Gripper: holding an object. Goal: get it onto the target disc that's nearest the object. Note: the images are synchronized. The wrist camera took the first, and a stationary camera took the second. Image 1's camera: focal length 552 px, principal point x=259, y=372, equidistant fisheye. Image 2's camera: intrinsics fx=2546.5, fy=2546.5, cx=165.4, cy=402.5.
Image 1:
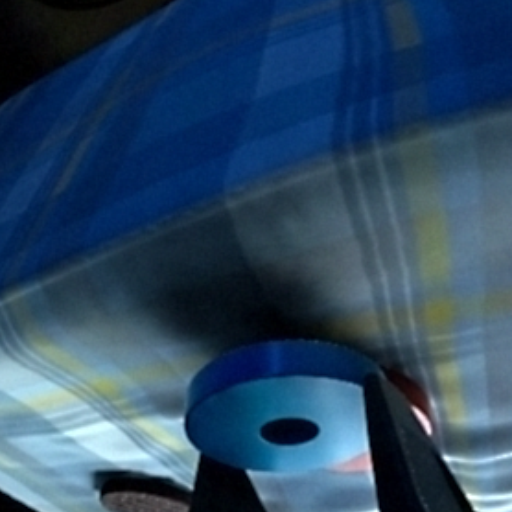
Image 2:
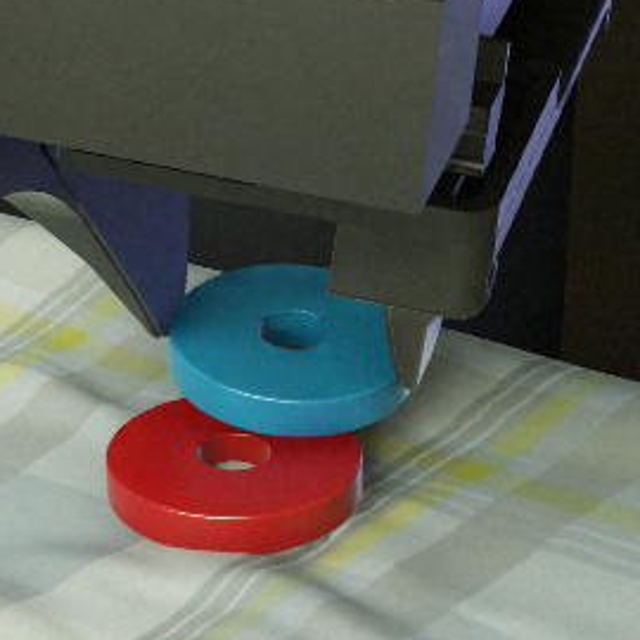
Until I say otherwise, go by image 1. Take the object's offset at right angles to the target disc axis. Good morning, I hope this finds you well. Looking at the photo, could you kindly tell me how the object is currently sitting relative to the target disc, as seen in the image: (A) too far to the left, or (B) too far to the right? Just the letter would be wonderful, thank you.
A
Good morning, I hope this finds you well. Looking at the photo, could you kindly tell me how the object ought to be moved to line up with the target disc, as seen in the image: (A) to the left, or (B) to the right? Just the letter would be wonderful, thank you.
B
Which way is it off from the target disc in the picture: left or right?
Left
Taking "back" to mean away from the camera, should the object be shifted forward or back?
back
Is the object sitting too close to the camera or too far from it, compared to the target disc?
Too close
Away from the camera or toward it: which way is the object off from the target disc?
toward
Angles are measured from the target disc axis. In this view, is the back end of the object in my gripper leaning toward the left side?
No
